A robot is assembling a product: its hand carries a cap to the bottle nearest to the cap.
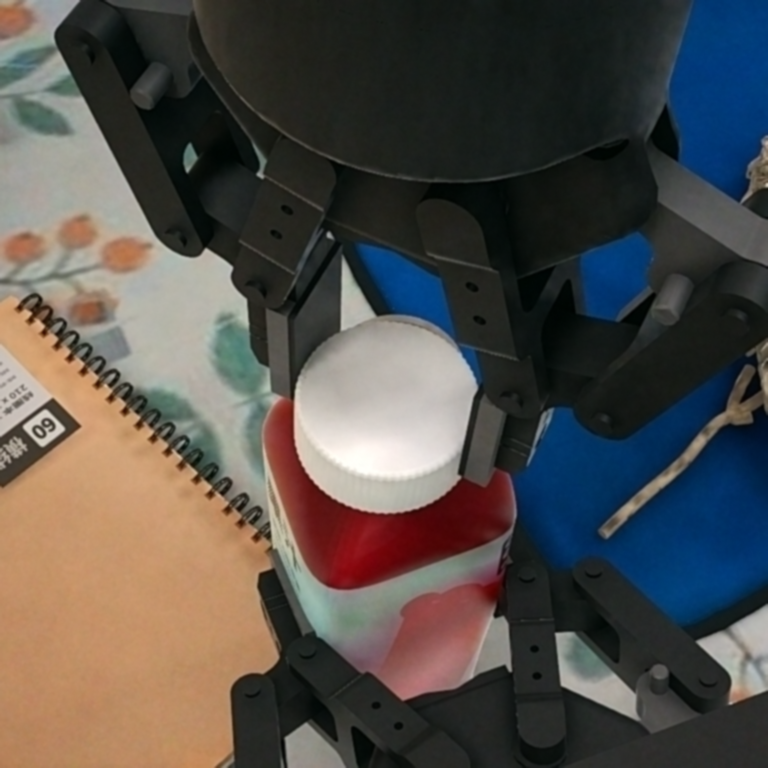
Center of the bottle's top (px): x=397, y=372
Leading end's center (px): x=384, y=433
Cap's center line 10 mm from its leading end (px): x=386, y=411
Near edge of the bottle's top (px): x=391, y=433
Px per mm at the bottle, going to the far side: 3.6
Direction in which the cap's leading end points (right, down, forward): [-0.04, 0.52, 0.85]
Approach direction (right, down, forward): [-0.04, 0.50, 0.86]
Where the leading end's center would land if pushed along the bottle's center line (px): x=383, y=446
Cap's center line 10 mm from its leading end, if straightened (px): x=386, y=411
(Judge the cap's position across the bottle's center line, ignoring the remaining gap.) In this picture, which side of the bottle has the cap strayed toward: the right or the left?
It has strayed toward the left.
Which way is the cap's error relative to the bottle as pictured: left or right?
Left
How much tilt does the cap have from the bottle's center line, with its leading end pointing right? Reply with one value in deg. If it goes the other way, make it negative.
-0.1
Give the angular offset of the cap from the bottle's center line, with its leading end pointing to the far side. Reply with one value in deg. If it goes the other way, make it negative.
-1.1
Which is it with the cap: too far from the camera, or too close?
Too close to the camera, 20.1 mm.
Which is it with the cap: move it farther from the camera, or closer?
Move it farther from the camera, 20.1 mm.
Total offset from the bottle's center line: 20.1 mm
